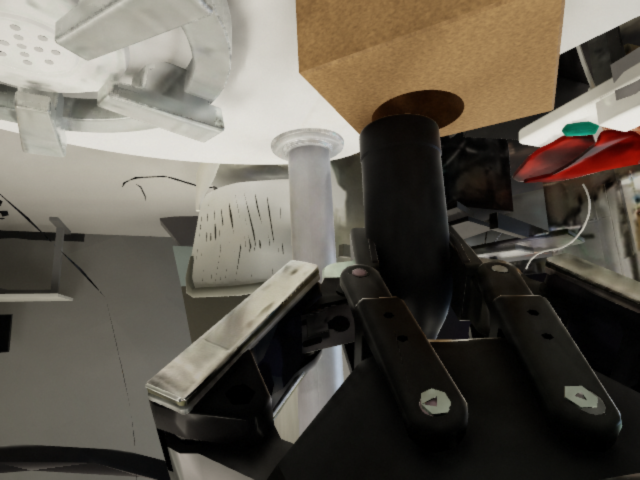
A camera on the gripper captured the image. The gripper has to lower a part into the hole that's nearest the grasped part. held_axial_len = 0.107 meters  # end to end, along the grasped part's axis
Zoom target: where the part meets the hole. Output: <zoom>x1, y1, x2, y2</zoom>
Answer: <zoom>290, 60, 600, 370</zoom>
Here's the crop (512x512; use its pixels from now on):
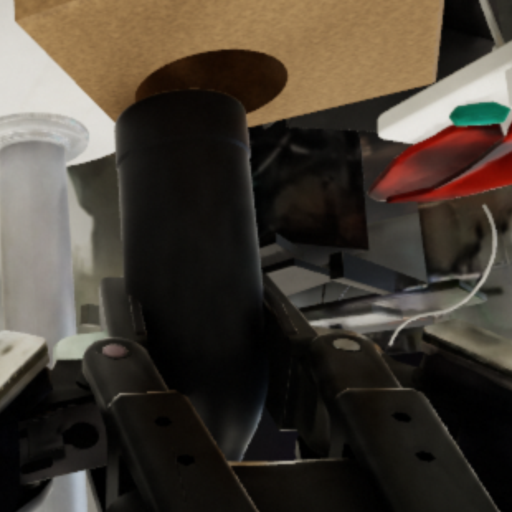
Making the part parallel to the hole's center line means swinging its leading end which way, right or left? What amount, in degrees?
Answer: 1° left
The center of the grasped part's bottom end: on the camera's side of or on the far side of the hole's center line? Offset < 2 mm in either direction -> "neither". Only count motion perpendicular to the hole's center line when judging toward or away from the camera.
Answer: Far side
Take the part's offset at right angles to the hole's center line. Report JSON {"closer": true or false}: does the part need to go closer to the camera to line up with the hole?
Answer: {"closer": true}
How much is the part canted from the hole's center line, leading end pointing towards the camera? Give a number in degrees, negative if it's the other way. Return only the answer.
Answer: 0
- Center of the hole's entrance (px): (209, 91)
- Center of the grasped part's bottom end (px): (178, 117)
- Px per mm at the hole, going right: 4.5
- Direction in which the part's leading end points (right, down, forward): [-0.03, -0.98, 0.19]
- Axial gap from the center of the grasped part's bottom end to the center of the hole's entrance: 0.7 mm
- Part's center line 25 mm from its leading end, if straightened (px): (187, 214)
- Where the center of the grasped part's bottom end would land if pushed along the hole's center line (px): (178, 114)
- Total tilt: 1°
